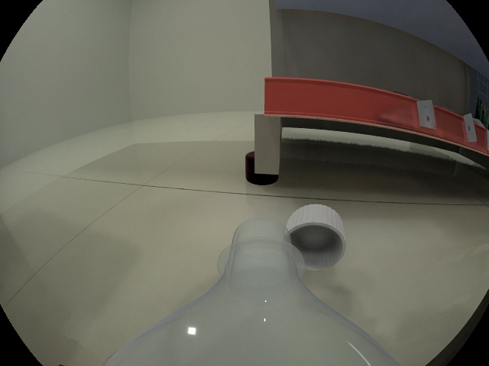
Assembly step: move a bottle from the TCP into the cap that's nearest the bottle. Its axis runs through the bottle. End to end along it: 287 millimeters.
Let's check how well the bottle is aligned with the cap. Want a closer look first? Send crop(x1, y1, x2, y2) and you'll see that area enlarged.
crop(70, 66, 370, 366)
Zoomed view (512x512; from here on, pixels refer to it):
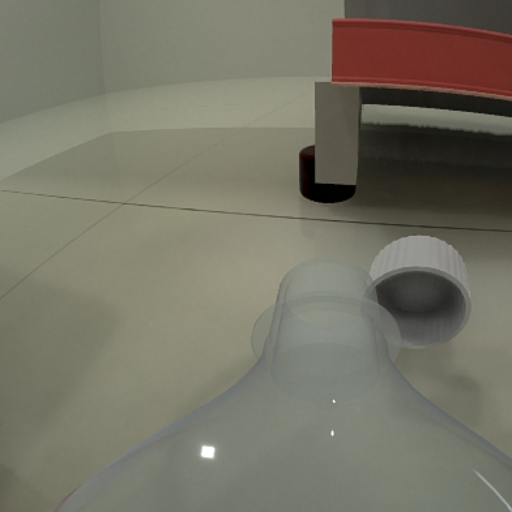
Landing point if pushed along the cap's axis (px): x=332, y=285
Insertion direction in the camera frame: [0.34, -0.39, 0.85]
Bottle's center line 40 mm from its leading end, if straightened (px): x=261, y=434
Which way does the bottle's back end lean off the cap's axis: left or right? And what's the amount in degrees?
Right, 15°
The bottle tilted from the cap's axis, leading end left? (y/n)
Yes
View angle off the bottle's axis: 41°
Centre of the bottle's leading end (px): x=327, y=297
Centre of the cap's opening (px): x=415, y=312
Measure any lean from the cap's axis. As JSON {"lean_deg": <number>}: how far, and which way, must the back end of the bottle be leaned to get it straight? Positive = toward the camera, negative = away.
{"lean_deg": -2}
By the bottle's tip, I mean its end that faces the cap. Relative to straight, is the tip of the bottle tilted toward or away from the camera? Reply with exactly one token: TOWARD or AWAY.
AWAY
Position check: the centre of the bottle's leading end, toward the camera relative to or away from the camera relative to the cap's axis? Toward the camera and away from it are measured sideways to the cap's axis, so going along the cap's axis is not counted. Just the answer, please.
Toward
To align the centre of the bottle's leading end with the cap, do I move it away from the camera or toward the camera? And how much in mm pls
Away, 3 mm
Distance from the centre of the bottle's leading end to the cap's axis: 24 mm
